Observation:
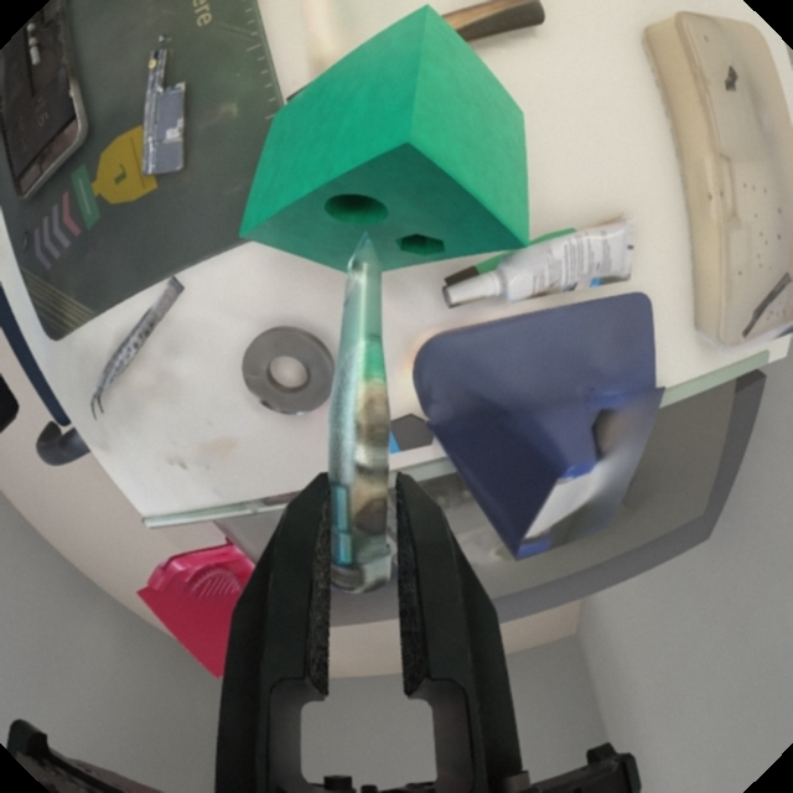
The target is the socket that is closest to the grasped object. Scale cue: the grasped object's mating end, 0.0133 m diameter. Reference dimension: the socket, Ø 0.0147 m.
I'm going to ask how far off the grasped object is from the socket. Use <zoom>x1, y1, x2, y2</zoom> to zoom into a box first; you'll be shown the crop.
<zoom>190, 100, 520, 430</zoom>
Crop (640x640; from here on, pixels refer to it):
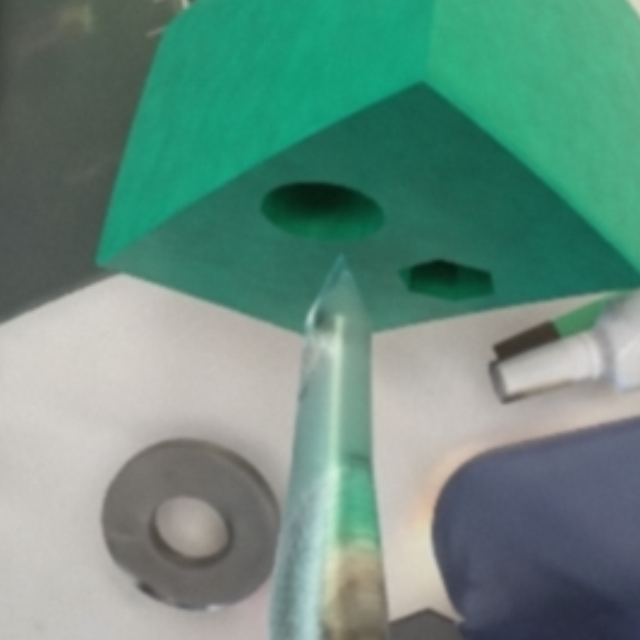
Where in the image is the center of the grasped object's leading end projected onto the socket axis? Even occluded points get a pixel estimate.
[319, 231]
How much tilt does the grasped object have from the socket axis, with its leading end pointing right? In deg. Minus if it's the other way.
-5
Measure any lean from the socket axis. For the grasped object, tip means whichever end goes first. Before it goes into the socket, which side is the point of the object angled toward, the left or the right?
It's angled toward the left.
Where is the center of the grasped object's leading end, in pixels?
[342, 252]
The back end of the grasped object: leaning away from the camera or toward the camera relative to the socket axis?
away
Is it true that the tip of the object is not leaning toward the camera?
No
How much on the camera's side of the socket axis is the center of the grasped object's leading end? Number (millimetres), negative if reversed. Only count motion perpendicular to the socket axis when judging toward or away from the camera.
-5.2
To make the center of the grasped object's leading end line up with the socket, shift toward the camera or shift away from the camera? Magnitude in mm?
toward, 5.2 mm
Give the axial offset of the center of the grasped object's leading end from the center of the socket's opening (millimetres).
2.5 mm
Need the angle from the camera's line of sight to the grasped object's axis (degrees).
71°
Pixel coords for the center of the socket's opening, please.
[322, 213]
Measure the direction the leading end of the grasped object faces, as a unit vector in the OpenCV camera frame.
[0.04, -0.99, -0.12]
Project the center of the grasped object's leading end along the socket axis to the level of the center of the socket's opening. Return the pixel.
[344, 235]
